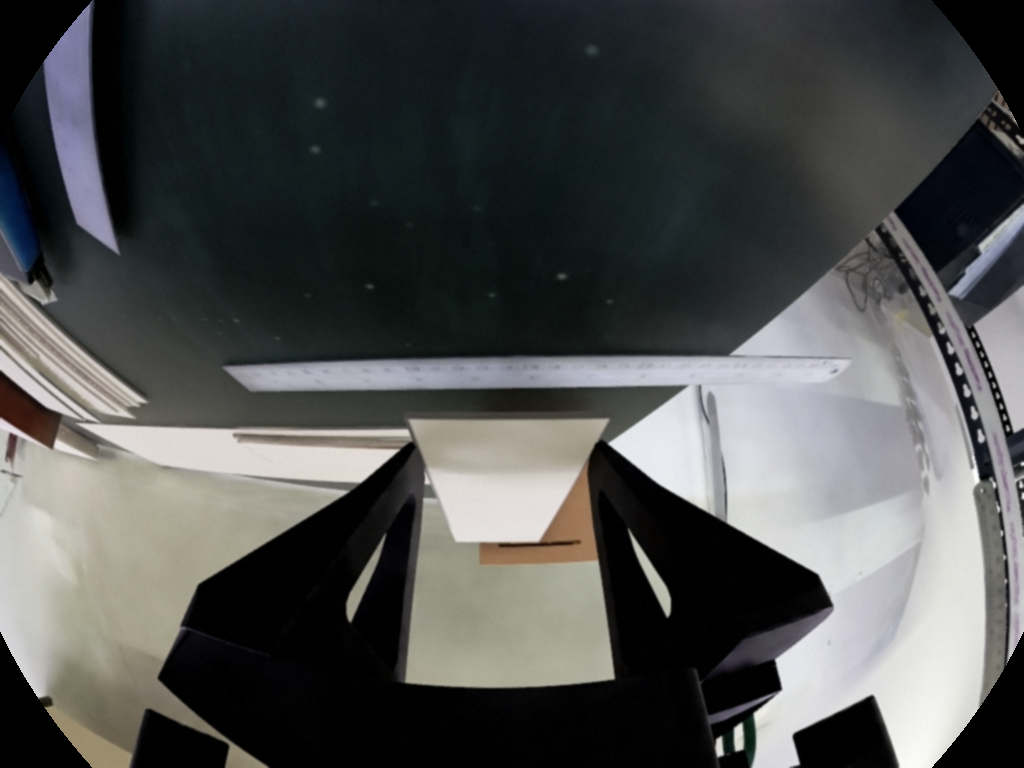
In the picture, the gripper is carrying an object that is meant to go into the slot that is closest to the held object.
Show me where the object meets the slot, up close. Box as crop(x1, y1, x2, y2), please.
crop(350, 320, 640, 610)
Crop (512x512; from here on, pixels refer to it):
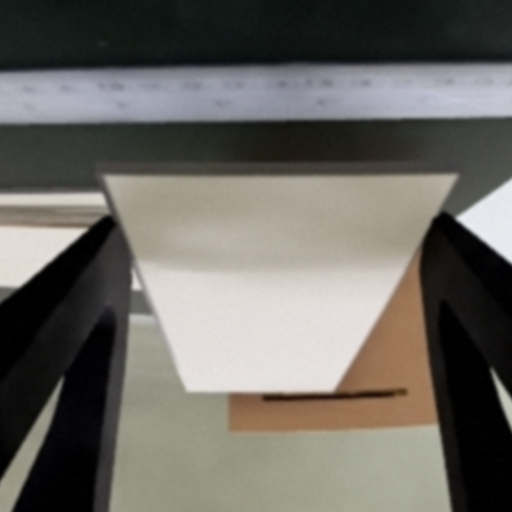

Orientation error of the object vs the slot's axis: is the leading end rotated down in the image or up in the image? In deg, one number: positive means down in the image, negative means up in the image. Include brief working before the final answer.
Leading end at (260, 390)
50 mm back along its center line: (263, 358)
If it were straight, that would be at (260, 379)
The difference has a component of 21.8 px up in the image
At about 3.46 px/mm, that's 21.8 / 3.46 = 6.3 mm
Its rear end leans asin(6.3 / 50) = 7° that way, so its leading end points down in the image
Answer: 7

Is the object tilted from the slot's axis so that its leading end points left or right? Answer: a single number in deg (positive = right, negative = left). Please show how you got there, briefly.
Leading end at (260, 390)
50 mm back along its center line: (263, 358)
If it were straight, that would be at (260, 379)
The difference has a component of 3.0 px right
At about 3.56 px/mm, that's 3.0 / 3.56 = 0.8 mm
Its rear end leans asin(0.8 / 50) = 1° that way, so its leading end points left
Answer: -1

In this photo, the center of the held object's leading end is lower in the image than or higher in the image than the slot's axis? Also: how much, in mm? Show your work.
Leading end at (260, 390), slot at (335, 395)
Gap along the axis ≈ 4.2 mm
Pushed straight in, it lands at (260, 390)
Its miss has a component of 4.6 px up in the image
Scale that way ≈ 2.73 px/mm
Offset = 4.6 / 2.73 = 1.7 mm
Answer: higher, 1.7 mm

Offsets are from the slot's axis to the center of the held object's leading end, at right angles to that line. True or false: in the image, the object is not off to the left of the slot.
False

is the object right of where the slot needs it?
no

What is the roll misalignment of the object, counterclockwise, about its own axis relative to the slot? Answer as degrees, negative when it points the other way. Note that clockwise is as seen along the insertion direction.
0
